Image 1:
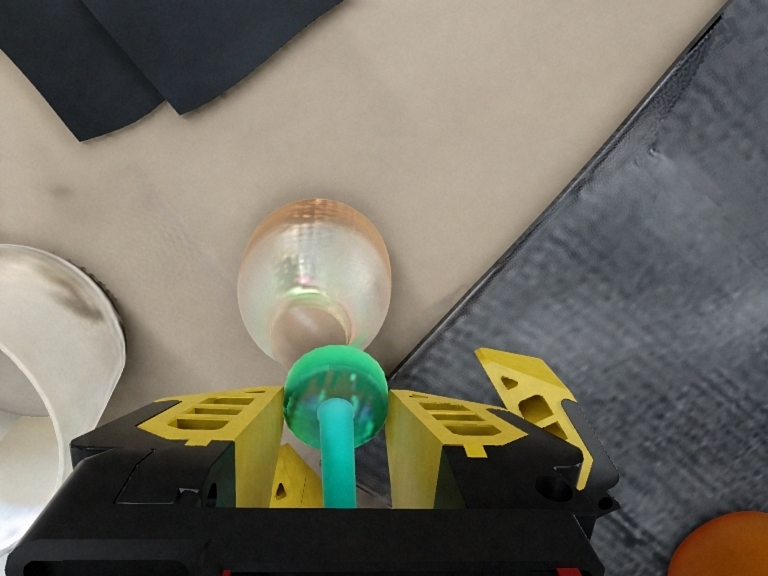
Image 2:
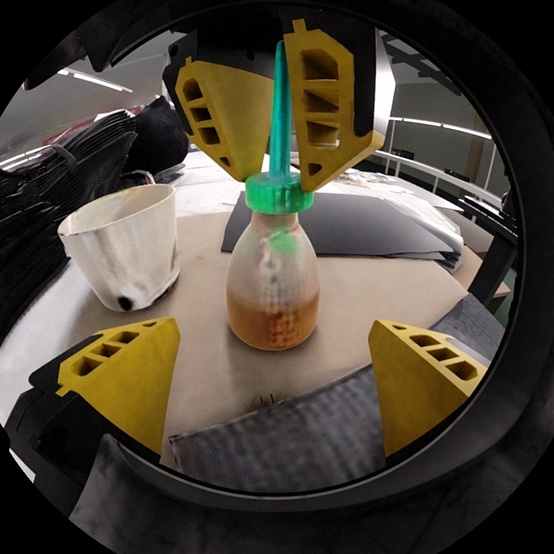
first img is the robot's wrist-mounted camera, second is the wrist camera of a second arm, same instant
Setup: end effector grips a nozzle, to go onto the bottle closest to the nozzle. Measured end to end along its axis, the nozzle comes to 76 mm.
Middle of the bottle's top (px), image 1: [309, 342]
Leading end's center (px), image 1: [336, 387]
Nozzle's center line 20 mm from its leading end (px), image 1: [335, 429]
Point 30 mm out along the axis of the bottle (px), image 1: [304, 390]
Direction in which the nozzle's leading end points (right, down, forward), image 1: [-0.08, -0.39, 0.92]
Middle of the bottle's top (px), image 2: [275, 208]
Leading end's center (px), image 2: [279, 201]
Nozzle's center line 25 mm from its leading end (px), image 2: [278, 150]
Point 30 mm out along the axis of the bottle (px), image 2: [277, 154]
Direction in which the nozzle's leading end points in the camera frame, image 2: [0.02, 0.76, 0.65]
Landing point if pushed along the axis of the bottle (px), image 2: [278, 218]
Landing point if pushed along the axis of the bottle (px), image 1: [336, 374]

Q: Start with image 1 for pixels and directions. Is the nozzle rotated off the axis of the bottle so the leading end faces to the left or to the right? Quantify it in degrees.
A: Right, 1°

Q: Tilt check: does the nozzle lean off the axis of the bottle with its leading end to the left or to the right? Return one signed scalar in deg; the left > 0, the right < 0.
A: -1

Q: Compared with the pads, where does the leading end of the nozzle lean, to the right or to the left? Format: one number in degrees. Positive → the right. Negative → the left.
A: 0

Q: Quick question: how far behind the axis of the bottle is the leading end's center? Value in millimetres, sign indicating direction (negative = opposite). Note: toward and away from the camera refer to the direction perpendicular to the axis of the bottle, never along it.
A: 11.6

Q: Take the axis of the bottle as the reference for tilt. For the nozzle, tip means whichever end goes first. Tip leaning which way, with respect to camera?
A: Toward the camera.

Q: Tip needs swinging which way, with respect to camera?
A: Away from the camera.

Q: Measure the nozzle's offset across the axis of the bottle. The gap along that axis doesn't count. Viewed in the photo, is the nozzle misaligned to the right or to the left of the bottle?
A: Right

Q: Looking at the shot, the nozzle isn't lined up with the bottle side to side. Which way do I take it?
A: Left
